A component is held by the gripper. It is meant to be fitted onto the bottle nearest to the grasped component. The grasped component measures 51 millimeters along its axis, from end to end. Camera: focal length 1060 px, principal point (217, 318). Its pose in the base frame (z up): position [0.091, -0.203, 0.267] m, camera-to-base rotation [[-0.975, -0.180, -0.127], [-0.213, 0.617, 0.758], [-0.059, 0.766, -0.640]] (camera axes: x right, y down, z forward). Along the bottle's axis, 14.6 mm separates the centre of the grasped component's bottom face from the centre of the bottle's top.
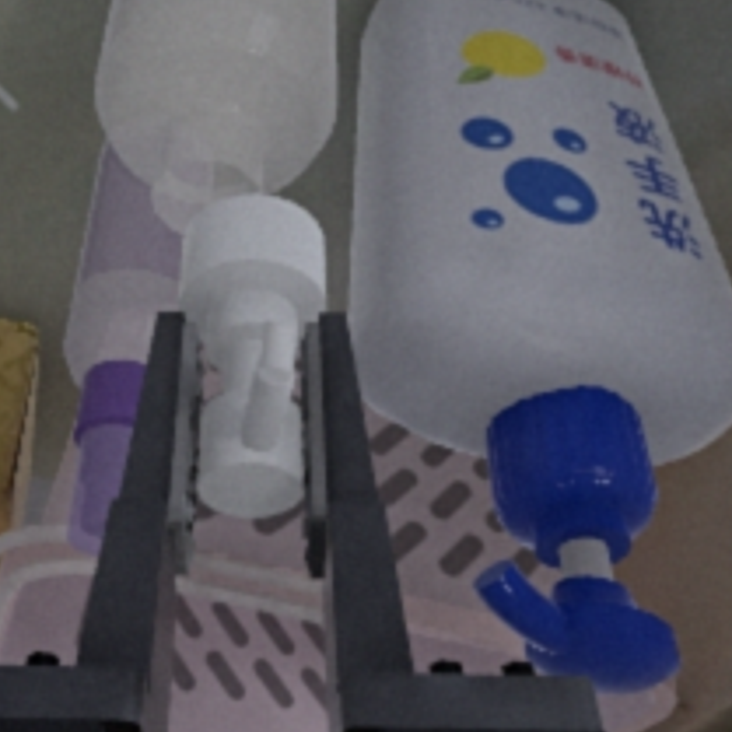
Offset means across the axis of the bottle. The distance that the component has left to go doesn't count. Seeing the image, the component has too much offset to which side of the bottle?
The right

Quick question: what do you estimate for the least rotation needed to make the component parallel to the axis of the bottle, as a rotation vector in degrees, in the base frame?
[-3, 2, 0]

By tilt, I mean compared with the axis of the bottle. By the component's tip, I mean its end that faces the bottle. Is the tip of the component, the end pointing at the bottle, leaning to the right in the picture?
No

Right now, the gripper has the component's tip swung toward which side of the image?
Left

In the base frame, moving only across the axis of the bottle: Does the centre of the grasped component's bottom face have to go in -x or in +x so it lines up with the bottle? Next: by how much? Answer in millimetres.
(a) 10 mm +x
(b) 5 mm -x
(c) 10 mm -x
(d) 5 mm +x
a

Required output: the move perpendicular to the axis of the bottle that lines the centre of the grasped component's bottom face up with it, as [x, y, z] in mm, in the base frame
[10.0, -6.9, 0.0]

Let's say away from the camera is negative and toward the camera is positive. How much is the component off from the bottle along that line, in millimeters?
-9 mm

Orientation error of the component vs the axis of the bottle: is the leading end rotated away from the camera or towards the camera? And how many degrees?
2° away

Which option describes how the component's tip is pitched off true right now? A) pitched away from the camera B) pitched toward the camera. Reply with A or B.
A

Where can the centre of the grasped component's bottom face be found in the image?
(253, 243)

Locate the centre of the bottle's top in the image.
(211, 149)

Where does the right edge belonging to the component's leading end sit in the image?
(323, 247)

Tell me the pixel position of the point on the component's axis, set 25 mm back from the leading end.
(253, 351)

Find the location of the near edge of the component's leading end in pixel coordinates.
(258, 190)

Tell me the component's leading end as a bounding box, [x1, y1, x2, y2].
[183, 190, 323, 292]

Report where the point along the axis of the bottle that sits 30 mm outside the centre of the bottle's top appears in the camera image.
(199, 272)

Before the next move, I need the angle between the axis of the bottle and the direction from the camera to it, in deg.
41

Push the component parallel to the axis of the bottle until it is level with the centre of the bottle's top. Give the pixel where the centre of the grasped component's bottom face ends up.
(256, 187)

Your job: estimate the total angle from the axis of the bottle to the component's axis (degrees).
3
